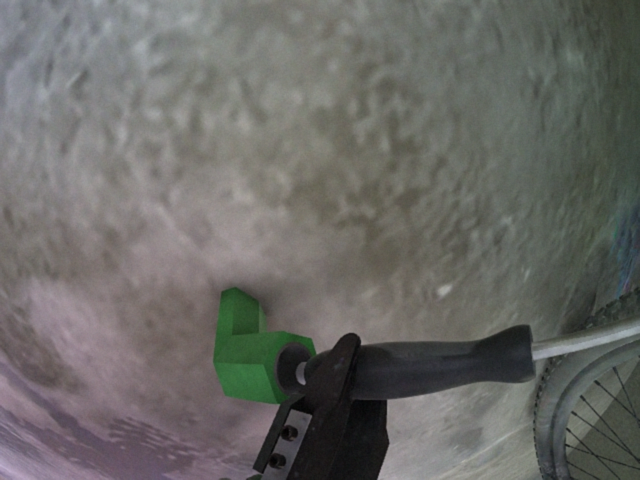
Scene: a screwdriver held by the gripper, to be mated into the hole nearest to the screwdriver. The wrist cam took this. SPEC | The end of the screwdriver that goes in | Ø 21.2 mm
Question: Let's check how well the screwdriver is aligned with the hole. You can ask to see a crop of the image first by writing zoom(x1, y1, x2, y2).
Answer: zoom(270, 260, 490, 480)
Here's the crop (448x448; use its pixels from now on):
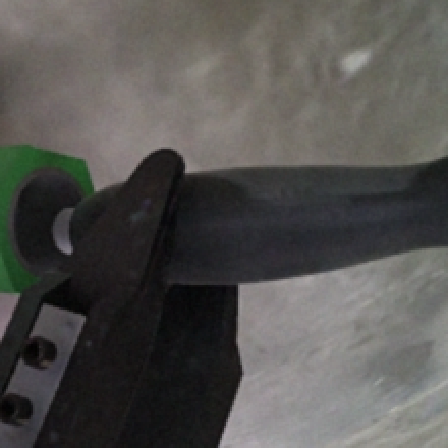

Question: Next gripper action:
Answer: Move the screwdriver 2 mm toward the top of the picture and 4 mm to the near side. Then guide it straight in.

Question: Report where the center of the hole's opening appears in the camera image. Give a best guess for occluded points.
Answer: (52, 223)

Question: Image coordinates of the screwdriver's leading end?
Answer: (67, 230)

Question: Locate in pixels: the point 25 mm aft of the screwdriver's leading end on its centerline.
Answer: (159, 229)

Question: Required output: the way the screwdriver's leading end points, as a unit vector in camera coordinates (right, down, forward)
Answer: [-0.75, 0.28, 0.60]

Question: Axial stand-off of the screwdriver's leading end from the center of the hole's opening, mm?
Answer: 1 mm

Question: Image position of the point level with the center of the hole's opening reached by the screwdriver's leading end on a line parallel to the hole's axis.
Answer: (63, 230)

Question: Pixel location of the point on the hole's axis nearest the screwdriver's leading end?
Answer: (56, 223)
